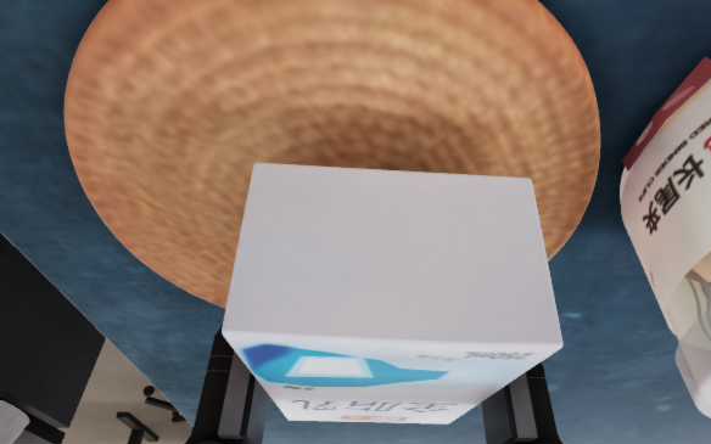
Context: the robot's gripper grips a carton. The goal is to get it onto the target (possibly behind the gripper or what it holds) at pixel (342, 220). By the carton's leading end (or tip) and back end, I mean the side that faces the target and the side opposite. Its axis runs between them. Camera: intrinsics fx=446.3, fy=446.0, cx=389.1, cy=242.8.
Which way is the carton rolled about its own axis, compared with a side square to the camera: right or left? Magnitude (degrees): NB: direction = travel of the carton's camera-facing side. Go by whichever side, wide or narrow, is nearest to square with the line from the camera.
4° right
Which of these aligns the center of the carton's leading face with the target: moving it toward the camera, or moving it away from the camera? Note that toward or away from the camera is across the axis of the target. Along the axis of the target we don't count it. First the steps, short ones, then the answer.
Leading end at (380, 272), target at (342, 220)
Gap along the axis ≈ 9.2 mm
Pushed straight on, it lands at (380, 249)
Its miss has a component of 28.1 px away from the camera
Scale that way ≈ 1.91 px/mm
Offset = 28.1 / 1.91 = 14.7 mm
Answer: Toward
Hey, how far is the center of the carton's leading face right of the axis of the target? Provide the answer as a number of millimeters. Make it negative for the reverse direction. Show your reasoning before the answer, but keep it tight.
Leading end at (380, 272), target at (342, 220)
Gap along the axis ≈ 9.2 mm
Pushed straight on, it lands at (380, 249)
Its miss has a component of 38.6 px right
Scale that way ≈ 3.06 px/mm
Offset = 38.6 / 3.06 = 12.6 mm
Answer: 12.6
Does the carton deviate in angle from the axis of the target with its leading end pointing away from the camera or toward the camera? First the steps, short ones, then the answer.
Leading end at (380, 272)
30 mm back along its center line: (379, 363)
If it were straight, that would be at (380, 358)
The difference has a component of 6.0 px away from the camera
At about 1.4 px/mm, that's 6.0 / 1.4 = 4.3 mm
Its back end leans asin(4.3 / 30) = 8° that way, so its leading end points toward the camera
Answer: Toward
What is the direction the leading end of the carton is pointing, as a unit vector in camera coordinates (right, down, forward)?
[0.00, -0.87, 0.50]
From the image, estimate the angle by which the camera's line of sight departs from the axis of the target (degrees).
49
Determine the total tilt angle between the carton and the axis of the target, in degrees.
8
